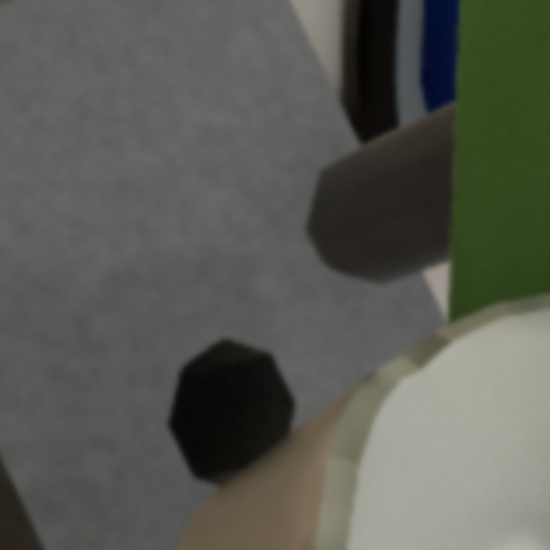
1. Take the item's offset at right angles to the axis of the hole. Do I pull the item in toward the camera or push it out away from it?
Push it out away from the camera, 0.7 mm.
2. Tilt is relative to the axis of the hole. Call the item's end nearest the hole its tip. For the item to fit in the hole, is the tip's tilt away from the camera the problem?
Yes
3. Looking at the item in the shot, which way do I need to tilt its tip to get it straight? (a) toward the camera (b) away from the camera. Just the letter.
a
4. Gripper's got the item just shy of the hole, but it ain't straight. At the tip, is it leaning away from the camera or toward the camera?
Away
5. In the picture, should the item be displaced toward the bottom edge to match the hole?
Yes
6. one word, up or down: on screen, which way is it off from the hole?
up
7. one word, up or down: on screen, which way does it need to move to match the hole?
down
